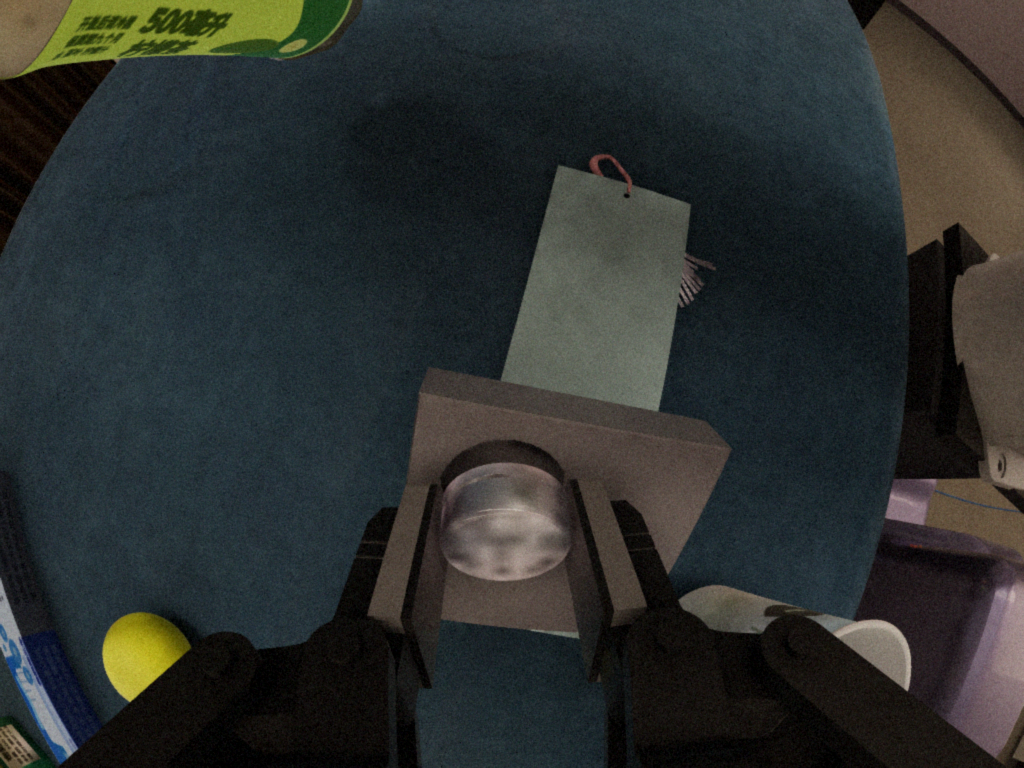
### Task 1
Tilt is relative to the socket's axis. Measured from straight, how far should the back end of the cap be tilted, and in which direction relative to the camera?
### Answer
13°, toward the camera
